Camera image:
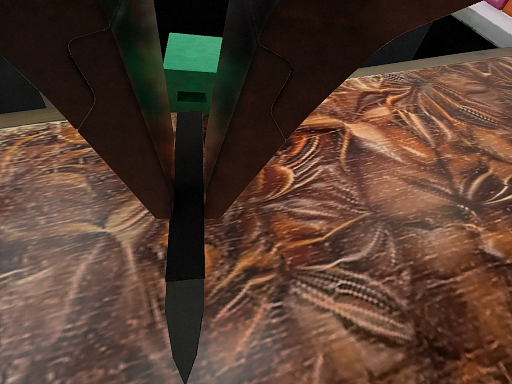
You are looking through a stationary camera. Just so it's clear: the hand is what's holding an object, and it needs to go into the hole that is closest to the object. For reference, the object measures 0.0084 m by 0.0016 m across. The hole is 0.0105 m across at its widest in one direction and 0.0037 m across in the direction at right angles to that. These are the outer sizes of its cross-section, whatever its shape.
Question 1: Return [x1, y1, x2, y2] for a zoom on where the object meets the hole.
[150, 70, 260, 180]
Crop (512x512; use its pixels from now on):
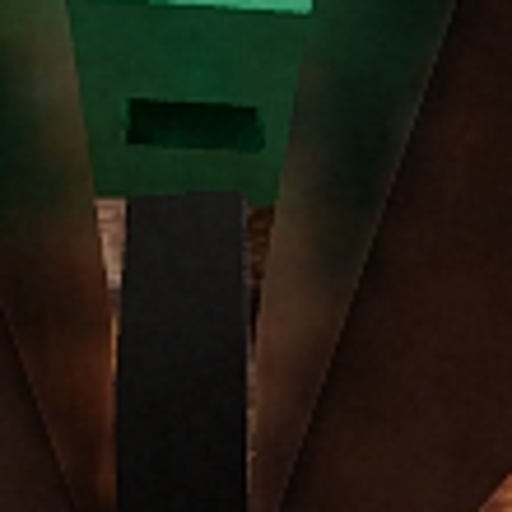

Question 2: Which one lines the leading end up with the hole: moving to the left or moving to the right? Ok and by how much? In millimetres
0 mm

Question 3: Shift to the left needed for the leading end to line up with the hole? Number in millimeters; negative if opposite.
0

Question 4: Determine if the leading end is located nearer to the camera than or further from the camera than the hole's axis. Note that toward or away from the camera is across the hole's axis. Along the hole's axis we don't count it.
further

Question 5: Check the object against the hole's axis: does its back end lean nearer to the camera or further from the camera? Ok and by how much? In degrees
further, 8 deg

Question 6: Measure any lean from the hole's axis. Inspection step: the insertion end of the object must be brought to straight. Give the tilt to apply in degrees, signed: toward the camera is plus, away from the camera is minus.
-8°

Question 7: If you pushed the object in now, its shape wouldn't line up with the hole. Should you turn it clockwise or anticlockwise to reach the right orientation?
Turn it clockwise.

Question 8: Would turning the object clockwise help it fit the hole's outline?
Yes.

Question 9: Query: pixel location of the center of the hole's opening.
[193, 125]

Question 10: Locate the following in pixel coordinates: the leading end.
[187, 199]

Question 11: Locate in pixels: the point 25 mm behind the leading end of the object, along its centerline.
[179, 446]

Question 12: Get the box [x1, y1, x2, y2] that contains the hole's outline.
[119, 97, 266, 152]

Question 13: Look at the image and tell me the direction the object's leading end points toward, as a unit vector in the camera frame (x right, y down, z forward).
[-0.11, -0.76, 0.64]

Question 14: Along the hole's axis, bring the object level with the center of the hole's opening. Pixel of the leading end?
[188, 157]

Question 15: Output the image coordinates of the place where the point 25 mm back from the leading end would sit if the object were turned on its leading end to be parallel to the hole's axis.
[182, 400]
